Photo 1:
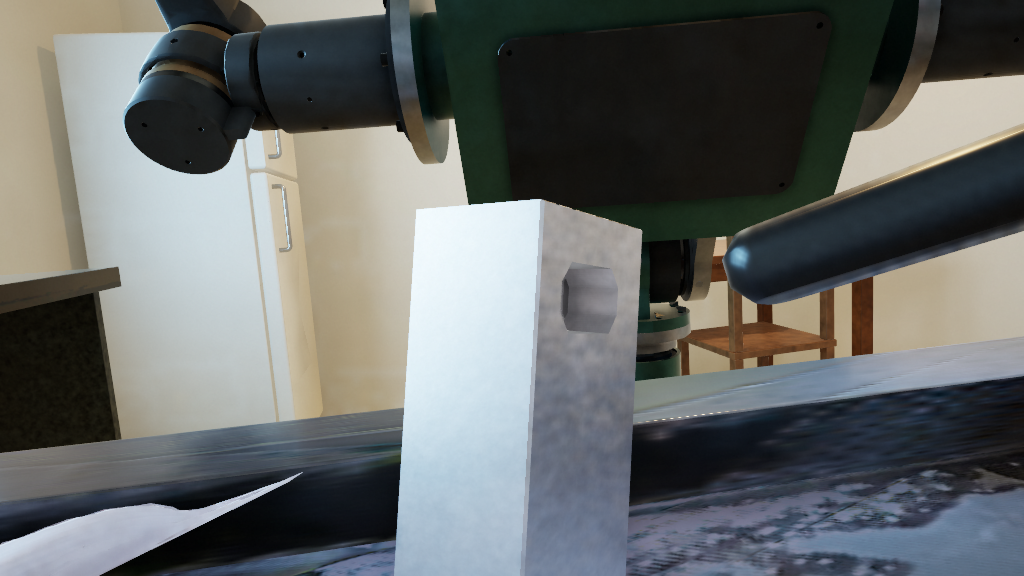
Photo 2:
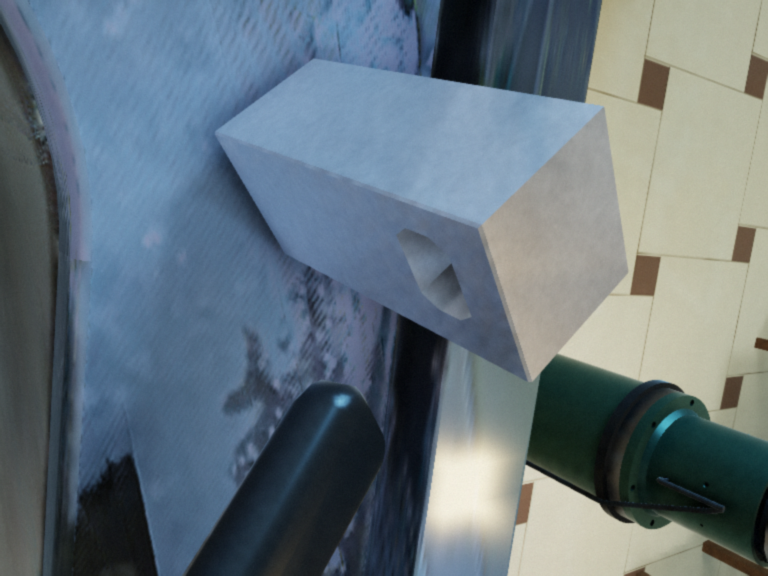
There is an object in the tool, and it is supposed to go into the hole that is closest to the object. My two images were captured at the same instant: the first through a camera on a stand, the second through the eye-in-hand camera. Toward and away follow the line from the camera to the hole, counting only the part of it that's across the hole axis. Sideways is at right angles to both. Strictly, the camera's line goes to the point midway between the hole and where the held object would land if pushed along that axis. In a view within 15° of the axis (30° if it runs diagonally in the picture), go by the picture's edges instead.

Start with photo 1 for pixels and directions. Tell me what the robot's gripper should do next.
Tilt the object's rear end 20 degrees toward the bottom of the picture, pivoting on its leading end. Shift the object 4.3 mm toward the bottom of the picture and 3.5 mm nearer to the camera. Then push it straight in.
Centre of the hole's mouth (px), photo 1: [591, 299]
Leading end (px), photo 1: [735, 277]
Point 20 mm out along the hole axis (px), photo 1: [701, 303]
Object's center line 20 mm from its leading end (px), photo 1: [874, 230]
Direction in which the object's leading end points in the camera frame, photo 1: [-0.73, 0.31, 0.61]
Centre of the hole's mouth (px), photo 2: [434, 276]
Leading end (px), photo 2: [355, 402]
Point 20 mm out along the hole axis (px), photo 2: [349, 358]
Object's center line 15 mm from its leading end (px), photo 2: [305, 486]
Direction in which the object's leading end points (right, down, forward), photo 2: [0.44, -0.69, 0.58]
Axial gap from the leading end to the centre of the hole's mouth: 24.2 mm
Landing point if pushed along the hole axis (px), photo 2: [458, 298]
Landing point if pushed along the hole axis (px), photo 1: [601, 275]

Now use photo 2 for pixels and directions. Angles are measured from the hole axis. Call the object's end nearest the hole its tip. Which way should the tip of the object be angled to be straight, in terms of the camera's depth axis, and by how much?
Toward the camera, 15°

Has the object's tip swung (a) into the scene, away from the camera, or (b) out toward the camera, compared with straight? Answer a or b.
a

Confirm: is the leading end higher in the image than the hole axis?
No

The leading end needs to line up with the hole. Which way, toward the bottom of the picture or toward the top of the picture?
Up

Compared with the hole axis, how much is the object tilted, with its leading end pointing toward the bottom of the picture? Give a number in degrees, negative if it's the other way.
-12

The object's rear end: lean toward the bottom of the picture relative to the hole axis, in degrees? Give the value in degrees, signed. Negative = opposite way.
+12
